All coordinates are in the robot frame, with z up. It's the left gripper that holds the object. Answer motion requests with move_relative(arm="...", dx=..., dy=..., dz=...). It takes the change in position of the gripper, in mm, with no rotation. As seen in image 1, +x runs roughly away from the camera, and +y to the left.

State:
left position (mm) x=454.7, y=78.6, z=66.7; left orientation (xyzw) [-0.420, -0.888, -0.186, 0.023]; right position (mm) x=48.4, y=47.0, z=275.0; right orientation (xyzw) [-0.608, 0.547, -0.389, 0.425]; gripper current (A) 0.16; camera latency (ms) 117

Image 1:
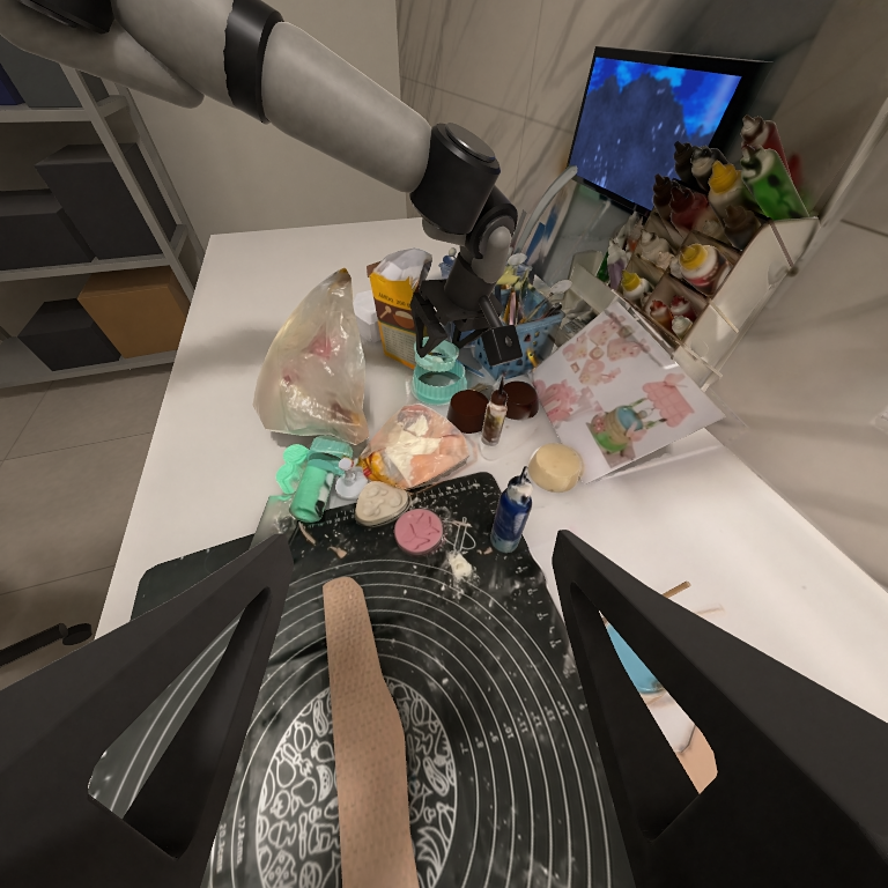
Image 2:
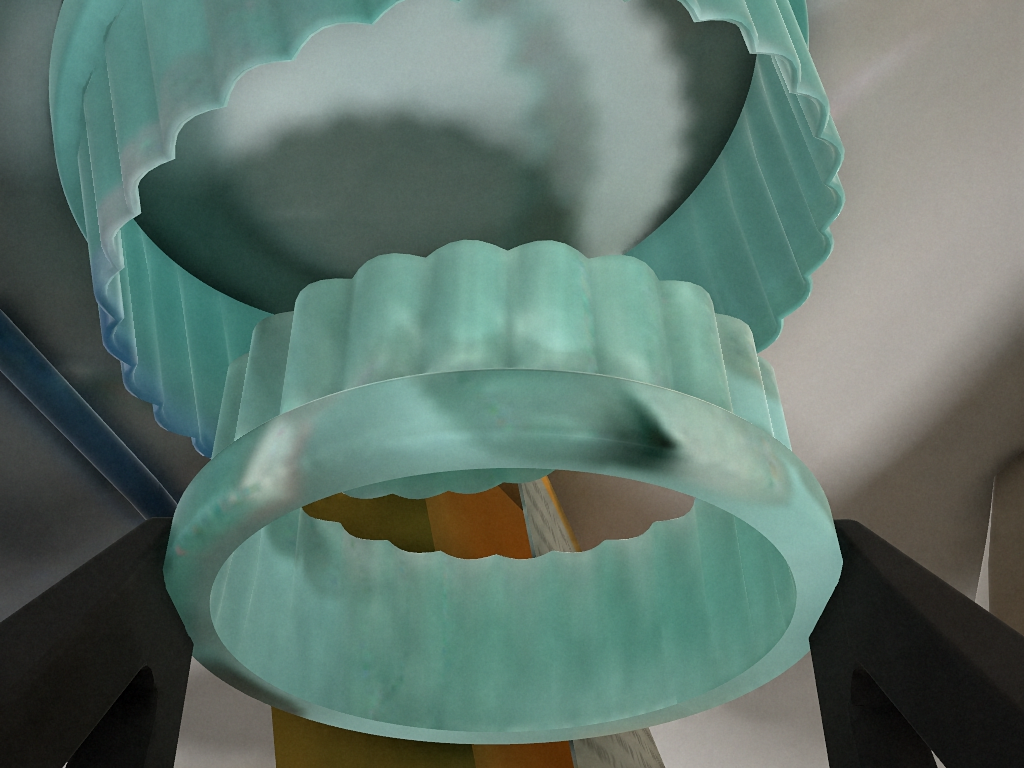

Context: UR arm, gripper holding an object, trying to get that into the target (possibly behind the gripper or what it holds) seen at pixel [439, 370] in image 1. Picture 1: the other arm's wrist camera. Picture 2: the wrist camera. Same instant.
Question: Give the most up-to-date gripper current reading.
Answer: 0.16 A
